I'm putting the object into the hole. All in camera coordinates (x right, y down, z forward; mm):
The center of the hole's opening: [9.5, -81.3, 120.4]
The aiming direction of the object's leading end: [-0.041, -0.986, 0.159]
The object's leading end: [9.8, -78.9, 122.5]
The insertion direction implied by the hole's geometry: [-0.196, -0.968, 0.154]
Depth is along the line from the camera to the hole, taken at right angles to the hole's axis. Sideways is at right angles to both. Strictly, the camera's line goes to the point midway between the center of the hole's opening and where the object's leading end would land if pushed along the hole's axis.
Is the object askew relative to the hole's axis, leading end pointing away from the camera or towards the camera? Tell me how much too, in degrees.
away, 2 degrees
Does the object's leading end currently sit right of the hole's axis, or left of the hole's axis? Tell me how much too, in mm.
left, 1 mm
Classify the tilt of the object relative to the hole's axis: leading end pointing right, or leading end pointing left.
right
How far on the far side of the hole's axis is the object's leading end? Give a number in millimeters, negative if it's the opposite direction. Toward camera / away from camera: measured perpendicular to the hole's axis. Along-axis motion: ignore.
2
